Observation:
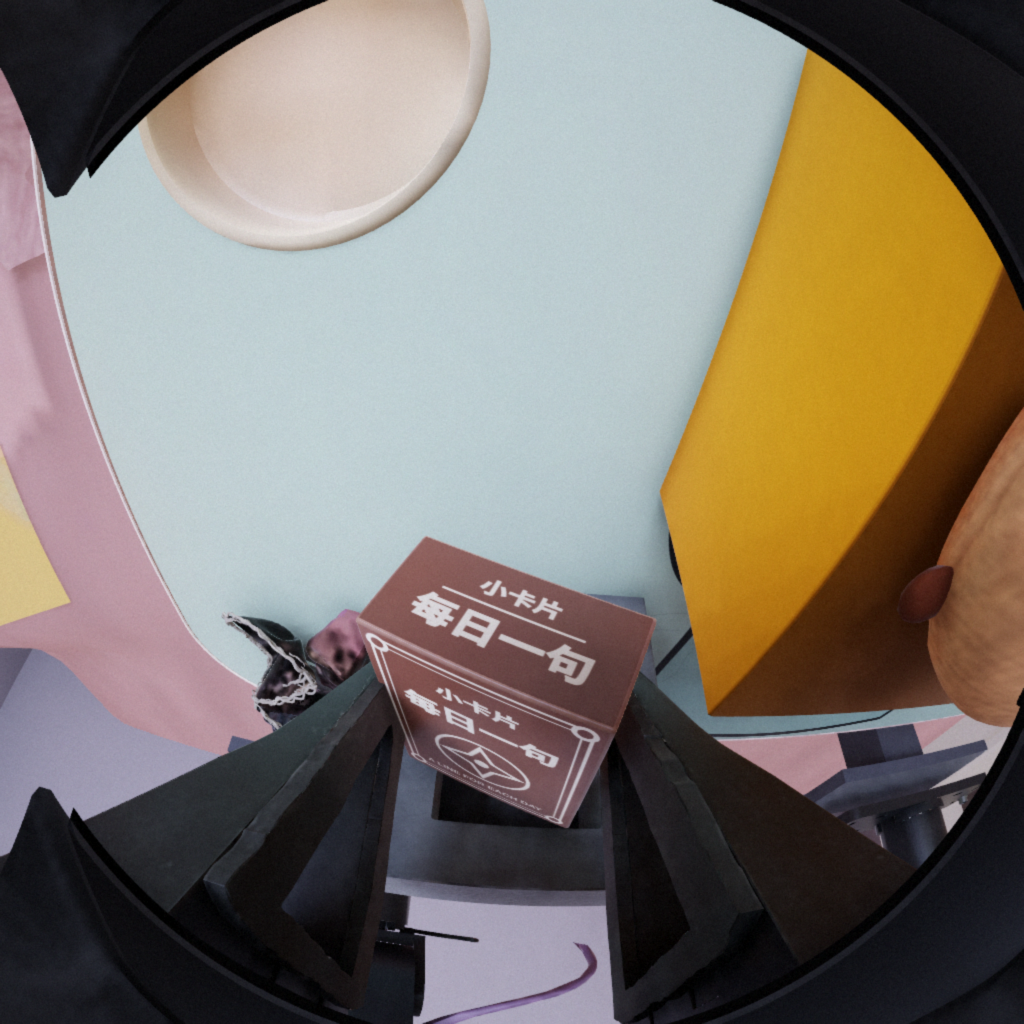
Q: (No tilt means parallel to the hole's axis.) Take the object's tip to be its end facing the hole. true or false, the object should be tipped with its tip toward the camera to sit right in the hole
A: true
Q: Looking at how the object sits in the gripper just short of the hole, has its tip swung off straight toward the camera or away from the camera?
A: Its tip has swung 1.7° away from the camera.
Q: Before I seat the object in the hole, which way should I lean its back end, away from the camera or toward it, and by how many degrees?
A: Away from the camera, by 1.7 degrees.
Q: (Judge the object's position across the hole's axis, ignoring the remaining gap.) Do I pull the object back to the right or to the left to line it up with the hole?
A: right
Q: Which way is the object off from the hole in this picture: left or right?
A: left
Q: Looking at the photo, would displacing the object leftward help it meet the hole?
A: No
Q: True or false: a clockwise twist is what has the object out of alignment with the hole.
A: True
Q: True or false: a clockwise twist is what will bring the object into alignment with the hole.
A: False
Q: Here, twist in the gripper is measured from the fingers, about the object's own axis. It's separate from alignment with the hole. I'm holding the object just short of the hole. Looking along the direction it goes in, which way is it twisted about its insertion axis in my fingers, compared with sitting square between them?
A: Clockwise
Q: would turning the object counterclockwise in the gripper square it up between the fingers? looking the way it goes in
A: yes
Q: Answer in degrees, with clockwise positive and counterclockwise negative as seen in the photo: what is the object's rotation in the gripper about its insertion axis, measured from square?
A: +23.5°
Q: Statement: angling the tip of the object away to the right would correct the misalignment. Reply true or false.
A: false
